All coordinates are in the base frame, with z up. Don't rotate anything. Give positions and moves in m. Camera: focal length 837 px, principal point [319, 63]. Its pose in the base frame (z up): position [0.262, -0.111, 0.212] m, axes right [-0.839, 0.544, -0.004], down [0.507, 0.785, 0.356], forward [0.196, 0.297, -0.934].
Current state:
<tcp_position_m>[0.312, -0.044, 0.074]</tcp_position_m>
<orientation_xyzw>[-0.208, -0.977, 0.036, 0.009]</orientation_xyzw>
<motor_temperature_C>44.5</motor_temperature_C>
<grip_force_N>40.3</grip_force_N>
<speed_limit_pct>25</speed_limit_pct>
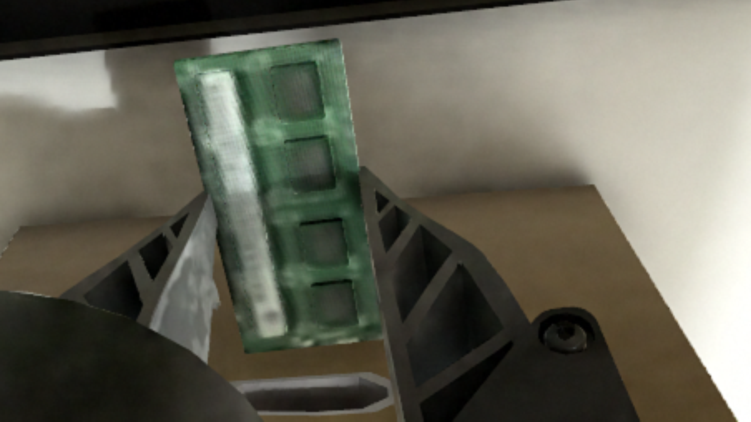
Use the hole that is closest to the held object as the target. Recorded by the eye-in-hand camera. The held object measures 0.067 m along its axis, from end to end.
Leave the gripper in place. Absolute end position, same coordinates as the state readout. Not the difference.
[0.312, -0.044, 0.074]

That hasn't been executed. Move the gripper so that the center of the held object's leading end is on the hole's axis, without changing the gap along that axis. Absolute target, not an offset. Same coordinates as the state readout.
[0.315, -0.045, 0.076]
